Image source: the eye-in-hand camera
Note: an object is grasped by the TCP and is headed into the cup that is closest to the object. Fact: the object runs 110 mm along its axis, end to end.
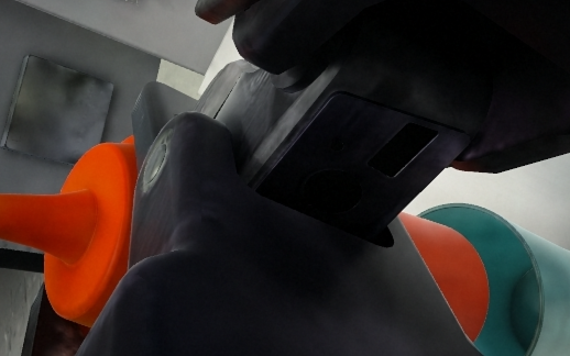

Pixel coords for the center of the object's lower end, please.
(427, 292)
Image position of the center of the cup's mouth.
(450, 294)
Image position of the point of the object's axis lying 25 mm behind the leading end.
(361, 279)
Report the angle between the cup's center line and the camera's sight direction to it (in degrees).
32
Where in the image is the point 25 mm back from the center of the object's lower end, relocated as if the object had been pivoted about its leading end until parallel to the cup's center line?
(361, 280)
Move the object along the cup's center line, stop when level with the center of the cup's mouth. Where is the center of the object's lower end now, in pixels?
(443, 295)
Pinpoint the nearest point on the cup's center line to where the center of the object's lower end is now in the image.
(433, 292)
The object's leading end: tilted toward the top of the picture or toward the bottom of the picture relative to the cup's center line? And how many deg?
1° down
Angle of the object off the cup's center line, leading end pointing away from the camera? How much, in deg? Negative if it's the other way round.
0
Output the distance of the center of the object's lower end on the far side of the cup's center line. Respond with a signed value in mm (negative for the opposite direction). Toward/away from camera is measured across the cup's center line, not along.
2.0
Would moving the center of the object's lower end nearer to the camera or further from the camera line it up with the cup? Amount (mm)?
2.0 mm nearer
